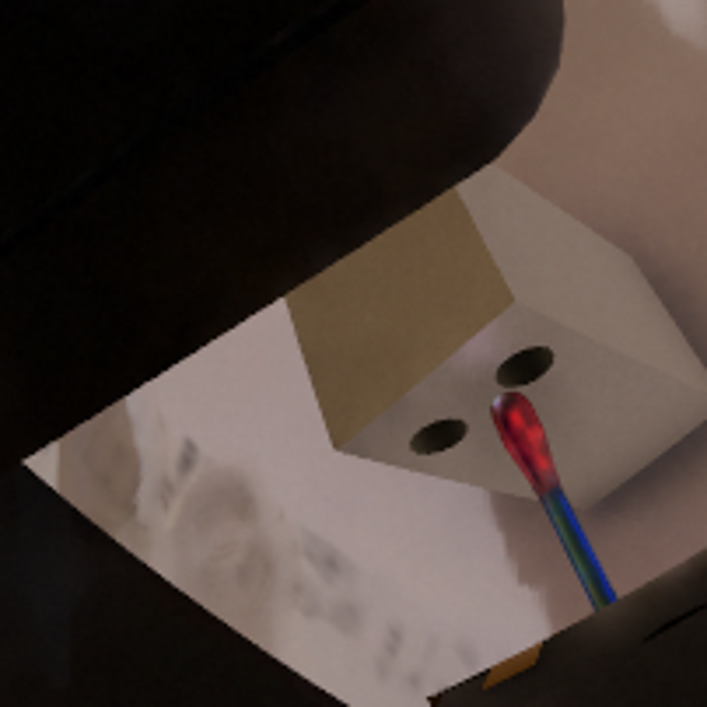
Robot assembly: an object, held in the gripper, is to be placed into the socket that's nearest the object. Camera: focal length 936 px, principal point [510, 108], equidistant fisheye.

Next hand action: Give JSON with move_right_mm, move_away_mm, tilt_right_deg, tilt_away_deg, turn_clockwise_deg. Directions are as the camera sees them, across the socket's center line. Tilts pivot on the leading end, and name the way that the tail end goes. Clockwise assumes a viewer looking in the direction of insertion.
{"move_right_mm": 4.6, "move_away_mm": 2.6, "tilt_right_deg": 1, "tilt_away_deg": 1, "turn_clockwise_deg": 0}
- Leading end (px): [503, 395]
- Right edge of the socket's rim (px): [554, 353]
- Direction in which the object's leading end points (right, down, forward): [-0.37, -0.58, 0.72]
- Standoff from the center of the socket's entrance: 4 mm
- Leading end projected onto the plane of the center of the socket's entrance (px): [493, 373]
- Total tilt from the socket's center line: 1°
